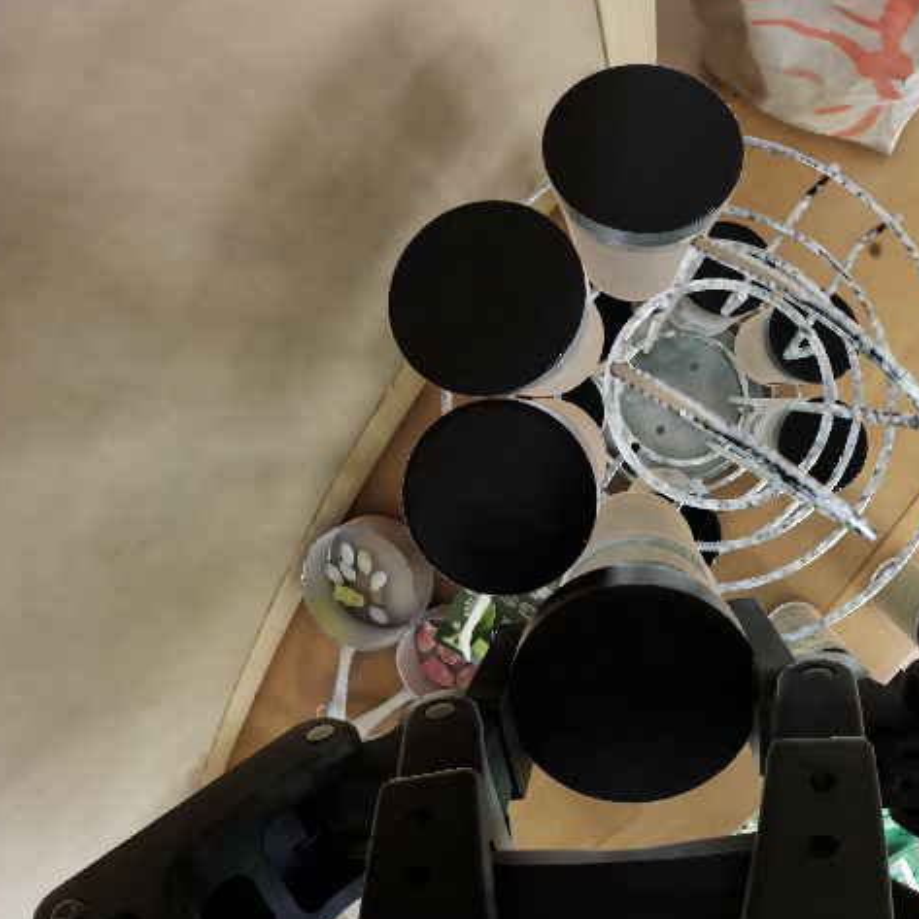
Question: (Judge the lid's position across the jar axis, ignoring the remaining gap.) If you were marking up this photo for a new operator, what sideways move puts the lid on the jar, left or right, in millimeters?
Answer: Right, 1.7 mm
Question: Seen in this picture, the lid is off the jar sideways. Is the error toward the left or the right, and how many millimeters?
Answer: Toward the left, 1.7 mm
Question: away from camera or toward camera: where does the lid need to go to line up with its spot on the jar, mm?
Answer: away from camera, 4.1 mm
